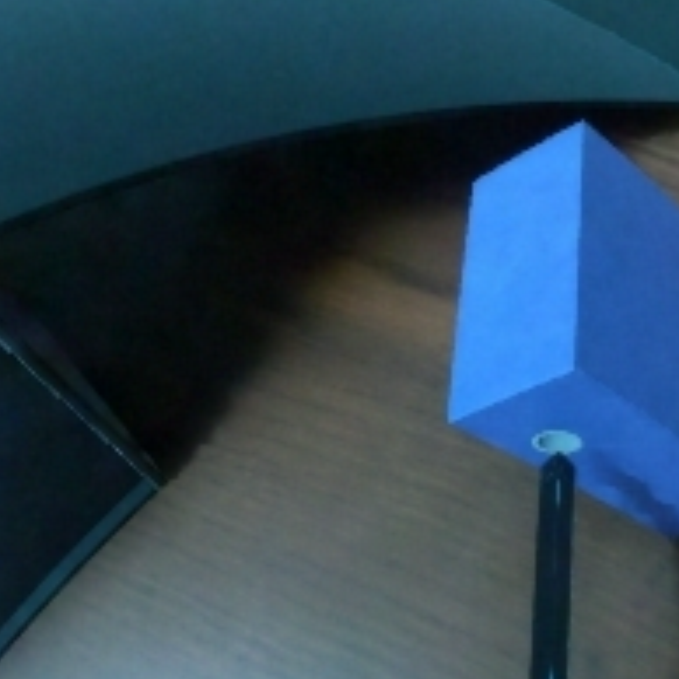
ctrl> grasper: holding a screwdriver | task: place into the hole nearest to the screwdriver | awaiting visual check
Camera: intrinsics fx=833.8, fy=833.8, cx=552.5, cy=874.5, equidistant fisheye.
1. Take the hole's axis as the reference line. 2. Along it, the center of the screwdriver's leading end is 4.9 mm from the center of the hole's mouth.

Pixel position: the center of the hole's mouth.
(557, 442)
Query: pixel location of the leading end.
(558, 453)
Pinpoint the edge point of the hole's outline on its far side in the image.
(556, 451)
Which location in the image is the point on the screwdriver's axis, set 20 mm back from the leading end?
(553, 579)
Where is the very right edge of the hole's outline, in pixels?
(577, 443)
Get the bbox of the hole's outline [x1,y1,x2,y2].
[536, 433, 577, 451]
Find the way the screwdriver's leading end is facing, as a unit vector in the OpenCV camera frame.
[0.04, -0.99, 0.10]
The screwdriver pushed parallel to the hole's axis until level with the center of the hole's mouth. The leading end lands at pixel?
(560, 423)
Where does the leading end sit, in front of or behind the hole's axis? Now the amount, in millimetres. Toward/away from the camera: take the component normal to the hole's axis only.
6.1 mm in front
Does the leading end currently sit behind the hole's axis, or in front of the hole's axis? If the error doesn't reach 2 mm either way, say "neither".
In front
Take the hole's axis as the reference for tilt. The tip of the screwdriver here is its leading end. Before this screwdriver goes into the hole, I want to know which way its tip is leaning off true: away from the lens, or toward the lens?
Away from the lens
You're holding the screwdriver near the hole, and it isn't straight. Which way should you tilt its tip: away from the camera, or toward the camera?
toward
